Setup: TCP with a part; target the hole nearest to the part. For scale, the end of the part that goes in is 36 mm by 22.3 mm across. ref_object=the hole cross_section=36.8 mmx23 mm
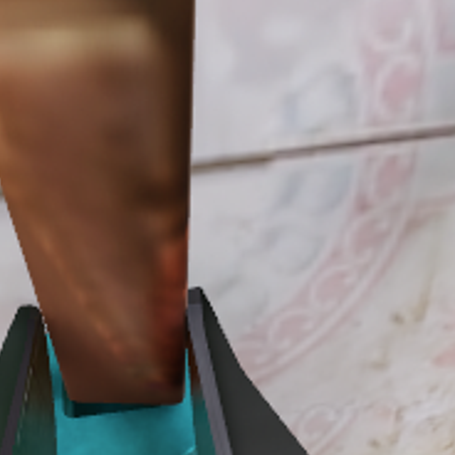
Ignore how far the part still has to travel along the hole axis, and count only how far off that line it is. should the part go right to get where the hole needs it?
no
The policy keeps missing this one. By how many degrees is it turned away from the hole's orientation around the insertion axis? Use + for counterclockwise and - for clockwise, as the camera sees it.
-10°
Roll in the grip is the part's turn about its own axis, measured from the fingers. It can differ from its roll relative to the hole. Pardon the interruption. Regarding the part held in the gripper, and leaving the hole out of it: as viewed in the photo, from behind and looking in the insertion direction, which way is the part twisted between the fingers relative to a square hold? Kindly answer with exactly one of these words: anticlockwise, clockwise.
clockwise
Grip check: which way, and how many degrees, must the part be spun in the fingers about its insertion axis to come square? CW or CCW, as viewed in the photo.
CCW 7°
